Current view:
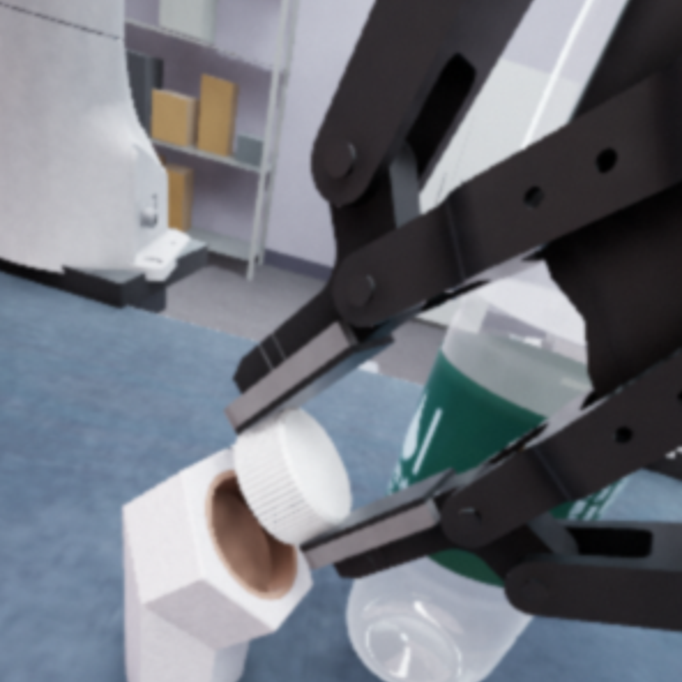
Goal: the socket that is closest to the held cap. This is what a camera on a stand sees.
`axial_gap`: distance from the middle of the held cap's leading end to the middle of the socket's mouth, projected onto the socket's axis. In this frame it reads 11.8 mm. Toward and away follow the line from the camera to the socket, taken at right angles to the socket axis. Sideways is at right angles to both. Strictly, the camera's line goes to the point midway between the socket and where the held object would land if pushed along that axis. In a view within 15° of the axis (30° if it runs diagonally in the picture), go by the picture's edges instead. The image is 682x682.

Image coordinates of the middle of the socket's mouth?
(255, 534)
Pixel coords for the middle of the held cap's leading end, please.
(275, 488)
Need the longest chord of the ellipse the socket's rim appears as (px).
124
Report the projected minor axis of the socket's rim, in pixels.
70
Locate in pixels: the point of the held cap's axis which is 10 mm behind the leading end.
(306, 471)
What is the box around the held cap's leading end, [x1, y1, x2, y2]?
[233, 431, 310, 544]
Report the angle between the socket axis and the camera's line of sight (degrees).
55.4
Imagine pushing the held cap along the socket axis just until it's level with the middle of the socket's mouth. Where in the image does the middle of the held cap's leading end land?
(240, 505)
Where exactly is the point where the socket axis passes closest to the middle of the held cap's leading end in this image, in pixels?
(290, 519)
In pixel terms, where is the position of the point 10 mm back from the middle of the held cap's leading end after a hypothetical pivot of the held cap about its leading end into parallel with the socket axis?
(306, 472)
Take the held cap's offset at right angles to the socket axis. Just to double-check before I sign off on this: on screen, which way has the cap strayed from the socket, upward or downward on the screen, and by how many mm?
Upward, 9 mm
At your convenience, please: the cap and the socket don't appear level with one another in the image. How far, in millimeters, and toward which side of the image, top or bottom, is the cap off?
Toward the top, 9 mm
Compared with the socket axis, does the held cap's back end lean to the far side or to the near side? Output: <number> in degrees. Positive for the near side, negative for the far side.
-2.7
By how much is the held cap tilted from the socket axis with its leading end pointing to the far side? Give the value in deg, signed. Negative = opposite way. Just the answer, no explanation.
-2.7
